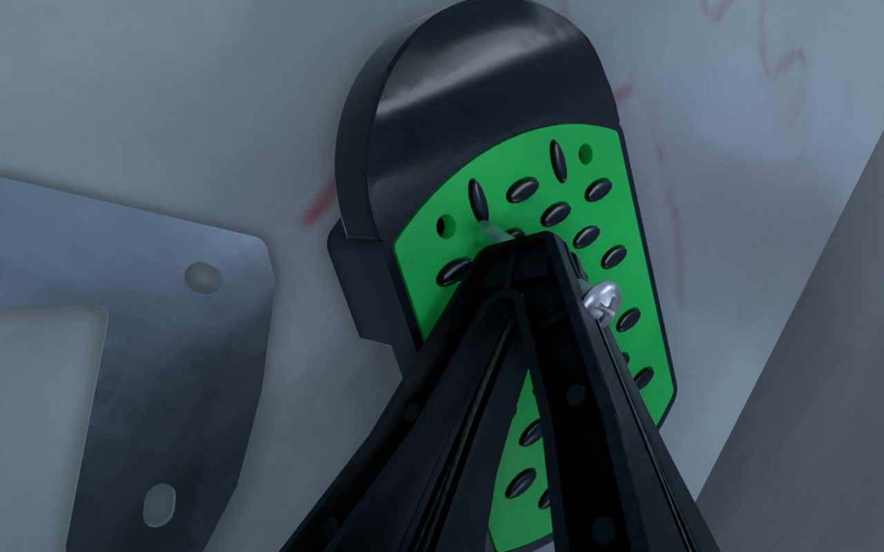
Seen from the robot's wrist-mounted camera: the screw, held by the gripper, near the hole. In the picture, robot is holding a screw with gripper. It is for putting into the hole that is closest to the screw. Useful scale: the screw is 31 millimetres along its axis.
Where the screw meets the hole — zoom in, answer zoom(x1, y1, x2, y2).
zoom(410, 170, 540, 300)
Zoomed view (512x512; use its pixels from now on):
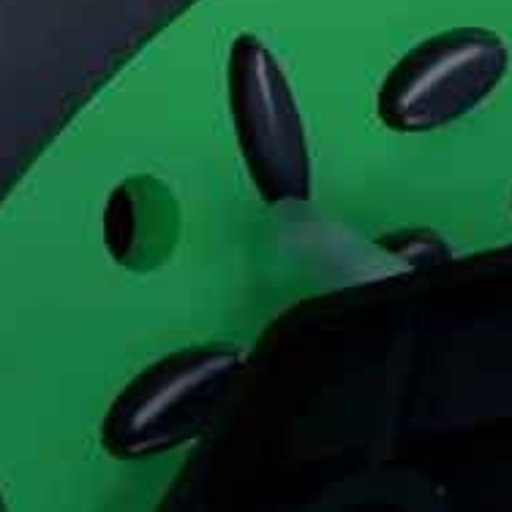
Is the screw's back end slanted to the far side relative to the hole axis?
No
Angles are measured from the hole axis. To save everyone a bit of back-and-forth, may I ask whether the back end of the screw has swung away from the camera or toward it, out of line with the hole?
Toward
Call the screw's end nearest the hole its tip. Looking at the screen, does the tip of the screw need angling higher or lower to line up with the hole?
Lower
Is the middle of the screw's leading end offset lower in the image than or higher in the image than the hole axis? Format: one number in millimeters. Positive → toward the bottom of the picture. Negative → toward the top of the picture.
0
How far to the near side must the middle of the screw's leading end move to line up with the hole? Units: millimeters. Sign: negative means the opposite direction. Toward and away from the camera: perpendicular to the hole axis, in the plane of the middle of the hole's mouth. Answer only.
6
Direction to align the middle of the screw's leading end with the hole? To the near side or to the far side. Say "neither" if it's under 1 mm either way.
Near side
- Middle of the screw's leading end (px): [281, 237]
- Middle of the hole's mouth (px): [142, 224]
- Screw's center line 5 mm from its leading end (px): [347, 280]
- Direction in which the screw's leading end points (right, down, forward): [-0.53, -0.42, 0.74]
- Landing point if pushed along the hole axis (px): [242, 236]
